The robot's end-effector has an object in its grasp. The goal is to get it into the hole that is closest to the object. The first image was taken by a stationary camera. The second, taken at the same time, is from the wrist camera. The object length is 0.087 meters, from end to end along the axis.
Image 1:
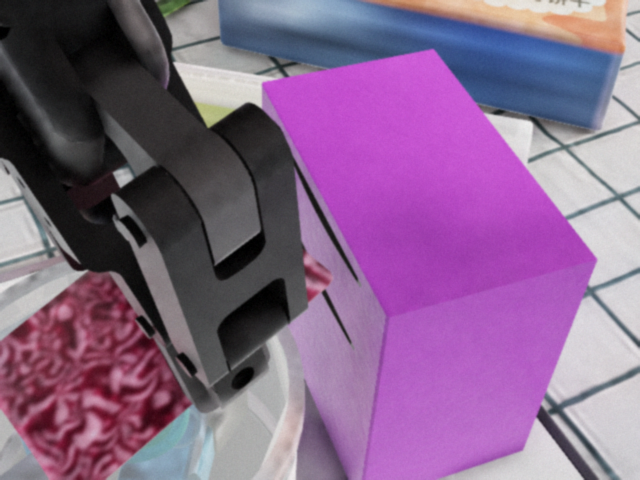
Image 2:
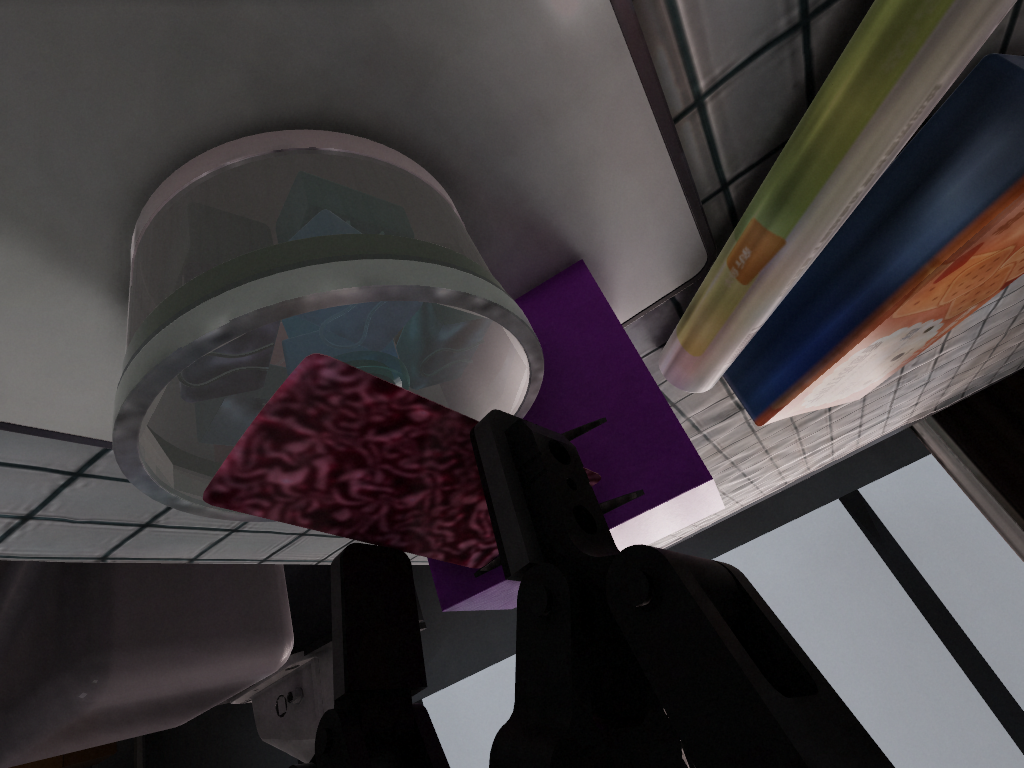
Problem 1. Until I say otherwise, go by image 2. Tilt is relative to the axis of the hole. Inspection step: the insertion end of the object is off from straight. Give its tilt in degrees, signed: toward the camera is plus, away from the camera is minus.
26.3°
